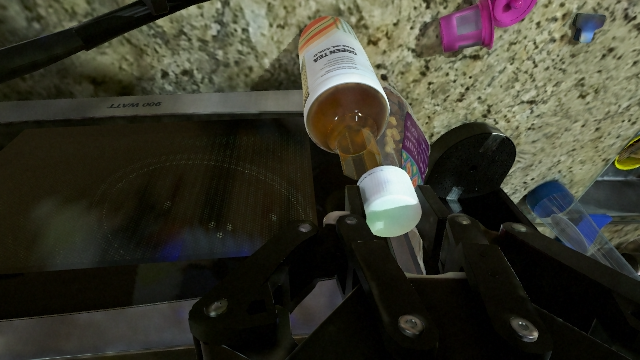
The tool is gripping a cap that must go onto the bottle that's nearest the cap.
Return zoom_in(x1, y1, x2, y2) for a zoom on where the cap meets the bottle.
zoom_in(300, 90, 440, 230)
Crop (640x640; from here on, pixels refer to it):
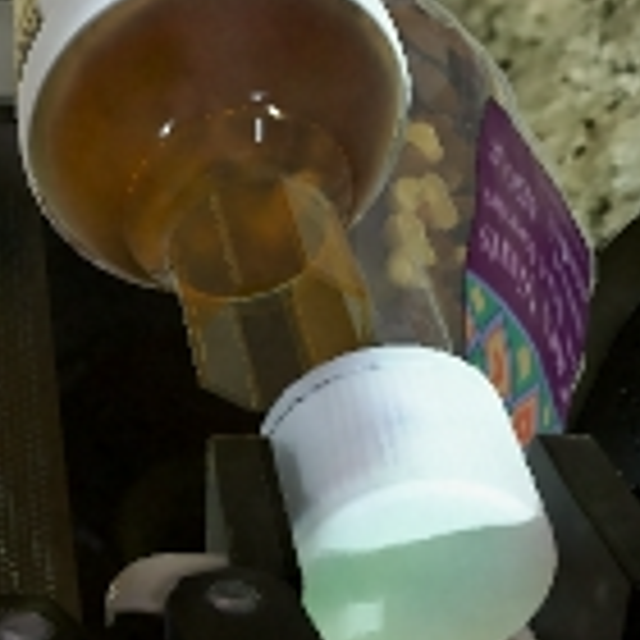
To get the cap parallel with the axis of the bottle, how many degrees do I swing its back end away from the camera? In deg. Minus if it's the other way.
5.0
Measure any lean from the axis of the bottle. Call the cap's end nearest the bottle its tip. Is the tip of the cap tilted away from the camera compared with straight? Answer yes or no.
yes
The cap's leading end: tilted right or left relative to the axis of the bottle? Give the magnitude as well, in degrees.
Right, 5.5°
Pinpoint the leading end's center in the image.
(380, 444)
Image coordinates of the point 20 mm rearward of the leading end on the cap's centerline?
(403, 561)
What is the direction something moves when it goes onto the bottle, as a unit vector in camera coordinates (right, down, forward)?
[-0.09, -0.67, 0.74]
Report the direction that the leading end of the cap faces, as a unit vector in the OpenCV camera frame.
[0.03, -0.64, 0.77]
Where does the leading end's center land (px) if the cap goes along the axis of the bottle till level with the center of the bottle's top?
(340, 331)
